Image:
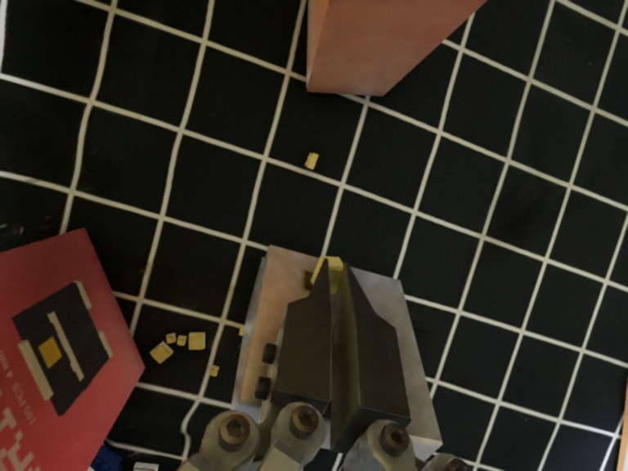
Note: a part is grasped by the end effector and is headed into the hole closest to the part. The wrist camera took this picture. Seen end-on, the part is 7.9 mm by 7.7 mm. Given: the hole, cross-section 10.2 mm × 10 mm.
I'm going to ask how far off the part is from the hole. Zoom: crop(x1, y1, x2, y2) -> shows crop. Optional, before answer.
crop(290, 220, 390, 320)
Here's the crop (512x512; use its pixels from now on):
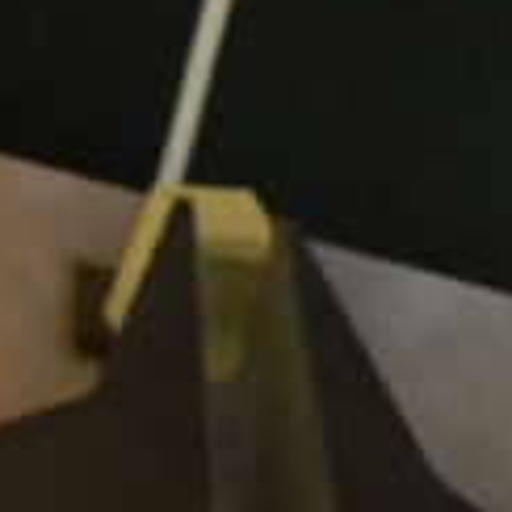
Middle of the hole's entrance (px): [136, 321]
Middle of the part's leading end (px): [168, 347]
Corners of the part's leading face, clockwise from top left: [103, 311], [194, 313], [235, 384], [140, 384]
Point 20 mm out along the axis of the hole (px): [230, 114]
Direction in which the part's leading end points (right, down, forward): [-0.32, 0.83, 0.47]
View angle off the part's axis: 55.3 degrees
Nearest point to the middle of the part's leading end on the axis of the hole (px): [143, 307]
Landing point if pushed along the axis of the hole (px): [162, 361]
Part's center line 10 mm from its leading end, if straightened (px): [216, 246]
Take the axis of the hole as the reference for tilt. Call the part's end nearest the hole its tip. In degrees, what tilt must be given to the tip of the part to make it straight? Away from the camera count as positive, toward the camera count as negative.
+4.9°
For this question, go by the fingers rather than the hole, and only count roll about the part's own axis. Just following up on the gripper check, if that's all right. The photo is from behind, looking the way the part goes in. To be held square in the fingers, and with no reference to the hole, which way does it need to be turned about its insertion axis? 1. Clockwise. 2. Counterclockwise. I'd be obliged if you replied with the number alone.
1
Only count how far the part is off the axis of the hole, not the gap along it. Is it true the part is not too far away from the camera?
Yes
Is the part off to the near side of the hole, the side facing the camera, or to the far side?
near
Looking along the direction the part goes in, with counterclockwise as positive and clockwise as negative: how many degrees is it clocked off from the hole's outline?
20.7°
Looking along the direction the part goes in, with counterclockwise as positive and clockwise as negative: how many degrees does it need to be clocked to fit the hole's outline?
-20.7°
